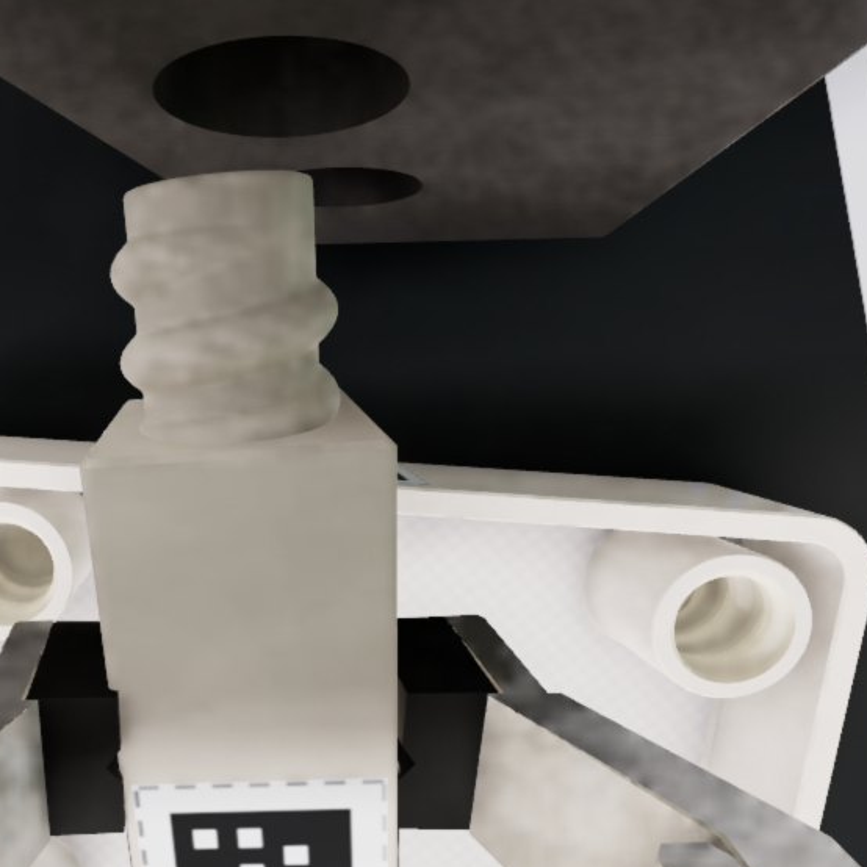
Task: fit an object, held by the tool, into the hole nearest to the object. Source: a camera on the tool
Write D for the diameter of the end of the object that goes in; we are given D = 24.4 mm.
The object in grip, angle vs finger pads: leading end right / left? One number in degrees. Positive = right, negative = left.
-1
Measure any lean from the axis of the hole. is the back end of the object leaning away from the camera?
yes
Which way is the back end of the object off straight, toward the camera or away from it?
Away from the camera, by 7°.
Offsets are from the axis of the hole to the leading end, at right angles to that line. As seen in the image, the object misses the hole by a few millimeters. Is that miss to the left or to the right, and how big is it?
To the left, 5.9 mm
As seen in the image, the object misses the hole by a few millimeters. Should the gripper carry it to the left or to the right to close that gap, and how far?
To the right, 5.9 mm
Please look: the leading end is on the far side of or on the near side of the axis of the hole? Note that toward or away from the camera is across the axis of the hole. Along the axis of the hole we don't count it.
Far side
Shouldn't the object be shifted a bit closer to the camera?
Yes
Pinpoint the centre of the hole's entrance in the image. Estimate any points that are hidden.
(277, 96)
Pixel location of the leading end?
(216, 186)
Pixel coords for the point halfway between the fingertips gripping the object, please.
(250, 677)
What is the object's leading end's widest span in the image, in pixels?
190 px
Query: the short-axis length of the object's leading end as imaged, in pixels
25 px
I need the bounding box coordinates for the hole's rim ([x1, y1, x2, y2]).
[153, 35, 410, 137]
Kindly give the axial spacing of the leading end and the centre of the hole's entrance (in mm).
8.3 mm
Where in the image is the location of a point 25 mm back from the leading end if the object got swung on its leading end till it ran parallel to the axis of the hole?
(207, 420)
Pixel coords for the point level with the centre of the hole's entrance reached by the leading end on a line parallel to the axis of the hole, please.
(220, 102)
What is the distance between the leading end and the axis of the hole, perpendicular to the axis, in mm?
6.1 mm
